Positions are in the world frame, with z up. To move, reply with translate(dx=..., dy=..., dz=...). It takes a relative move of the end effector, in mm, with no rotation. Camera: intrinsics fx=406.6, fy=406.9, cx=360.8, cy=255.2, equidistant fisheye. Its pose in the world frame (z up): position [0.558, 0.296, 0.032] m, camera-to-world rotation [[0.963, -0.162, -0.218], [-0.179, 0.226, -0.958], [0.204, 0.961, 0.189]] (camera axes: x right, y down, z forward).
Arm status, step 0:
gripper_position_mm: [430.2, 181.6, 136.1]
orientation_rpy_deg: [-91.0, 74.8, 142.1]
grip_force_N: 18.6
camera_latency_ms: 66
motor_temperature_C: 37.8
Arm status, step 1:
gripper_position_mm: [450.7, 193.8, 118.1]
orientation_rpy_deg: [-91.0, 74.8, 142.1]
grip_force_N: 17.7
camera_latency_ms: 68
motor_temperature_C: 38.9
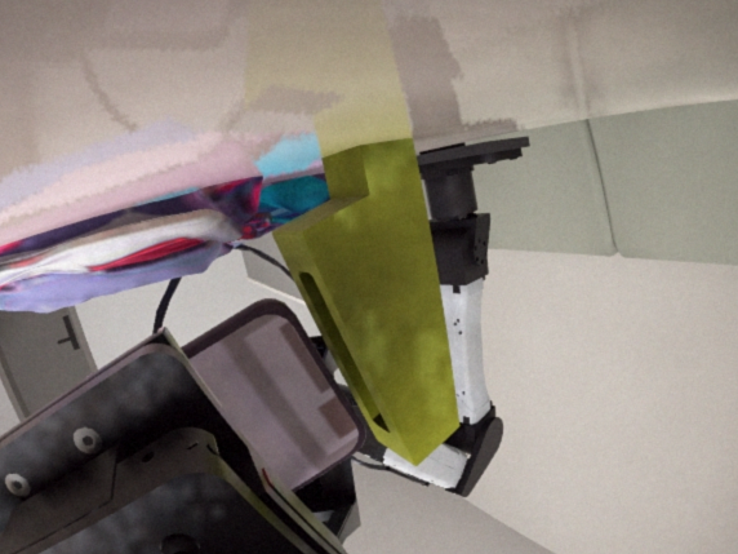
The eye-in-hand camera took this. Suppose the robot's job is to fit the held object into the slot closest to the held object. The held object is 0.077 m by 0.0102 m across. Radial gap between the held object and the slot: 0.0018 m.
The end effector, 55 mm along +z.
translate(dx=0.0, dy=0.0, dz=55.0)
